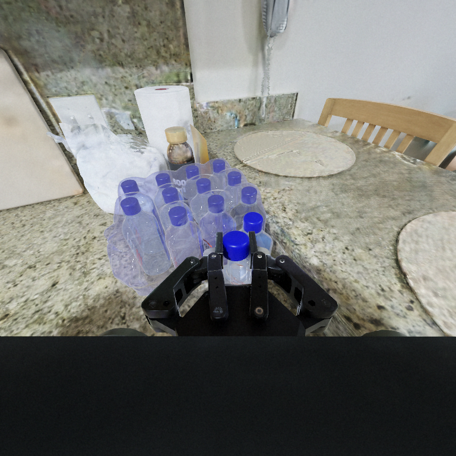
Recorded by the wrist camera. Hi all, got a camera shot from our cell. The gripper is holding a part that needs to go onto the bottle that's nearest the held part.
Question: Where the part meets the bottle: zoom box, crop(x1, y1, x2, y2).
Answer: crop(190, 210, 290, 310)
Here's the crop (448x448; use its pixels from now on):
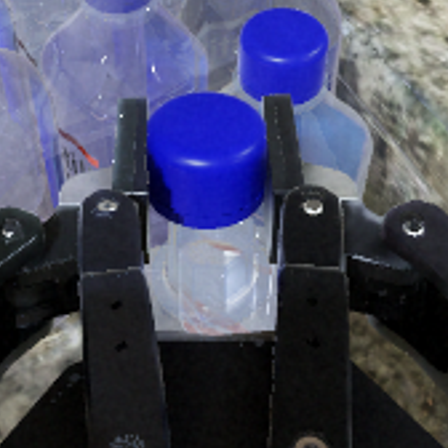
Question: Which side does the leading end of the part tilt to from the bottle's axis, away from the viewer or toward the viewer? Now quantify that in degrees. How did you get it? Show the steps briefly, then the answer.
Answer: Leading end at [205, 187]
20 mm back along its center line: [206, 123]
If it were straight, that would be at [206, 132]
The difference has a component of 9.7 px away from the viewer
At about 3.17 px/mm, that's 9.7 / 3.17 = 3.1 mm
Its back end leans asin(3.1 / 20) = 9° that way, so its leading end points toward the viewer
Final answer: toward, 9 degrees
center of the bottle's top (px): [211, 232]
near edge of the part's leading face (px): [204, 230]
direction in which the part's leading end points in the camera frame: [0.01, 0.82, 0.57]
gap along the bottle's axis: 17.9 mm
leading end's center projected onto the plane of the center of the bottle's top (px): [204, 231]
